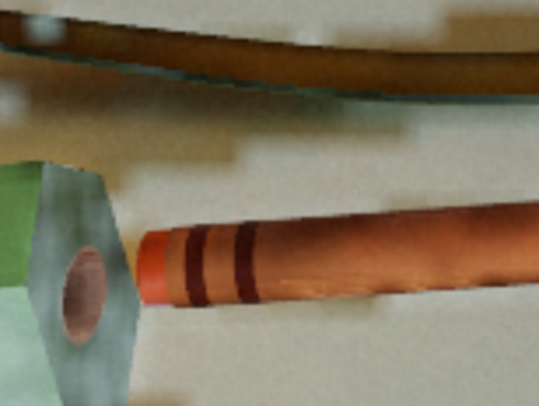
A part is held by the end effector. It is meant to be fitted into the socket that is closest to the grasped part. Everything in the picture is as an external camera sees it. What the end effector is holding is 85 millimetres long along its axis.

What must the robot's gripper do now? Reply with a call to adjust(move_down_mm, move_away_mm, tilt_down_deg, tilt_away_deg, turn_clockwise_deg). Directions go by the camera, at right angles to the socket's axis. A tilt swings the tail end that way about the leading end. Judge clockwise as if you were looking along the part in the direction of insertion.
adjust(1.7, -0.3, -3, -12, 0)
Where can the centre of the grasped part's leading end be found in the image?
(143, 269)
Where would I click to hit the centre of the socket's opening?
(84, 294)
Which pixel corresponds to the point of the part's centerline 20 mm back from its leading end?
(342, 255)
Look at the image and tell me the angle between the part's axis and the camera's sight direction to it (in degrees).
80
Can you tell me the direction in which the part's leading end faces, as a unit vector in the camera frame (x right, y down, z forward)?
[-0.97, 0.06, 0.24]
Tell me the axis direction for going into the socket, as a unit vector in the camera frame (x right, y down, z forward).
[-0.89, 0.11, 0.43]
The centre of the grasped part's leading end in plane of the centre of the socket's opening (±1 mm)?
No
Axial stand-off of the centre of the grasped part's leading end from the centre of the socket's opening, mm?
6.6 mm
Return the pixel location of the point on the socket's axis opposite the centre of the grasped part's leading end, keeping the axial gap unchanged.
(144, 286)
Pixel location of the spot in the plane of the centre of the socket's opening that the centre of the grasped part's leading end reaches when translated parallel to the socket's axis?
(83, 277)
